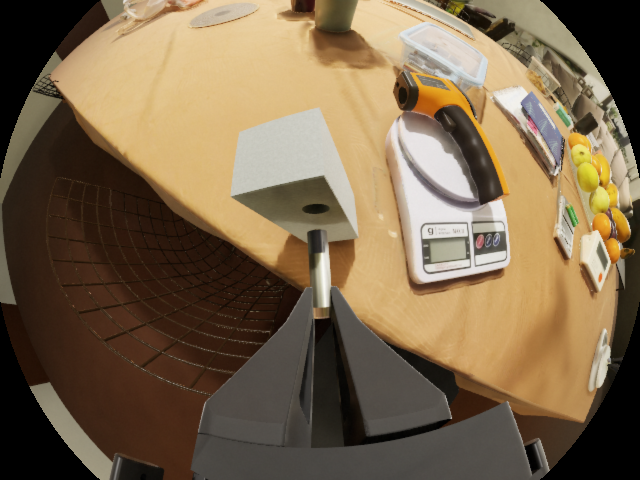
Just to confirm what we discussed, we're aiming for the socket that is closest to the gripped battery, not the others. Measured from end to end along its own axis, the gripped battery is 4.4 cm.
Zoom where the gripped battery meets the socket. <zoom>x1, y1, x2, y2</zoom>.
<zoom>230, 200, 350, 320</zoom>
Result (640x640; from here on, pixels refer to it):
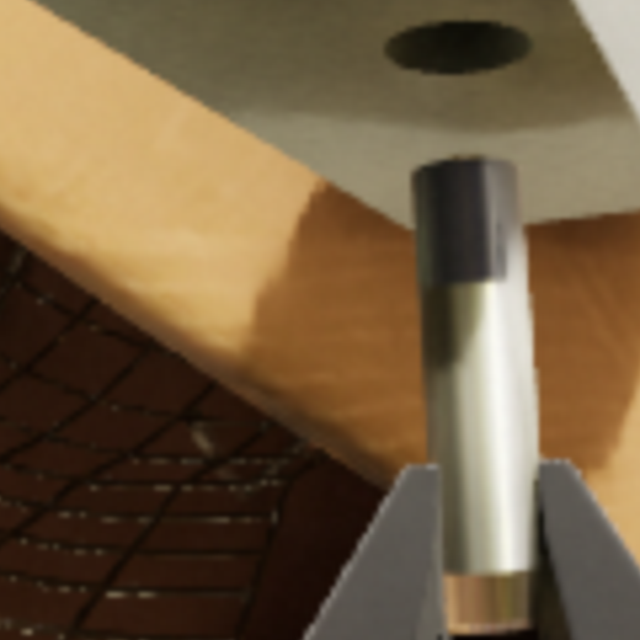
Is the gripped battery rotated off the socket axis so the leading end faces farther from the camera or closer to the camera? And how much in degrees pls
closer, 2 degrees
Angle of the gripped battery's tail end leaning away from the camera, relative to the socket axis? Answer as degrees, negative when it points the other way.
2
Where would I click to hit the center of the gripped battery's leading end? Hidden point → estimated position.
(464, 157)
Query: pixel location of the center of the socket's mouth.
(458, 48)
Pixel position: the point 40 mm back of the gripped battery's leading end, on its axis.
(491, 582)
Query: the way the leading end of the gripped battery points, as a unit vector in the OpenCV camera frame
[-0.06, -0.98, 0.20]
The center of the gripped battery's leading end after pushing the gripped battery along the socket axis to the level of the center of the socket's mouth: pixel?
(459, 58)
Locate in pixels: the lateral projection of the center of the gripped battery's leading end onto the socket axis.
(464, 149)
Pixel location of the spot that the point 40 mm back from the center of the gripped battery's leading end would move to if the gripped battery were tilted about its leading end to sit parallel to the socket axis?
(486, 583)
